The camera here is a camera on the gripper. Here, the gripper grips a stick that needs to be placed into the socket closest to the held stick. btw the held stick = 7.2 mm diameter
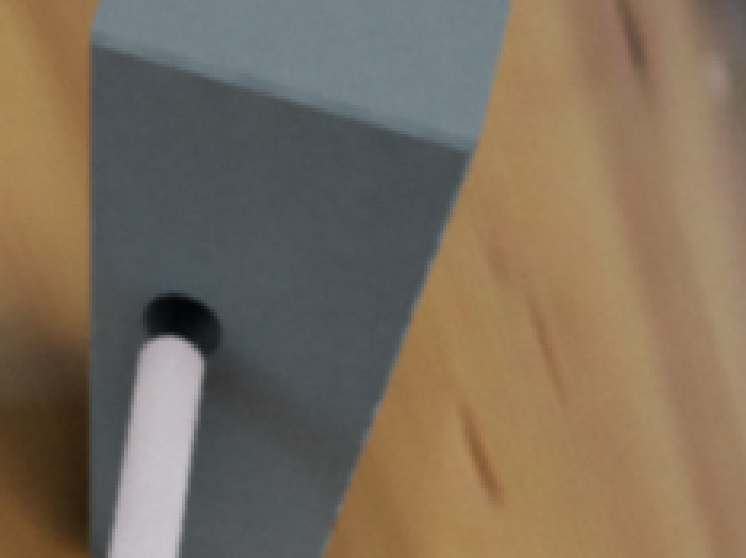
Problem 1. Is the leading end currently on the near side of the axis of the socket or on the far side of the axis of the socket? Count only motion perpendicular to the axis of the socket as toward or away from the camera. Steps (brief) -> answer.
Leading end at (172, 359), socket at (182, 326)
Gap along the axis ≈ 2.3 mm
Pushed straight in, it lands at (176, 340)
Its miss has a component of 15.1 px to the far side
Scale that way ≈ 6.53 px/mm
Offset = 15.1 / 6.53 = 2.3 mm
So: far side
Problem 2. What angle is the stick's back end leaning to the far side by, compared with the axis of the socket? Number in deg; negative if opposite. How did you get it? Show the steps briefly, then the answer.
If it were straight, the stick would be seen about 53° from end-on
It's seen about 48° from end-on
Its back end leans 53 - 48 = 5° to the near side, so its leading end points to the far side
So: -5
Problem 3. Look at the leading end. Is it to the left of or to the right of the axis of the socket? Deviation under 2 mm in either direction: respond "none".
none
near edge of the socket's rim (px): (190, 297)
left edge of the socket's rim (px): (144, 312)
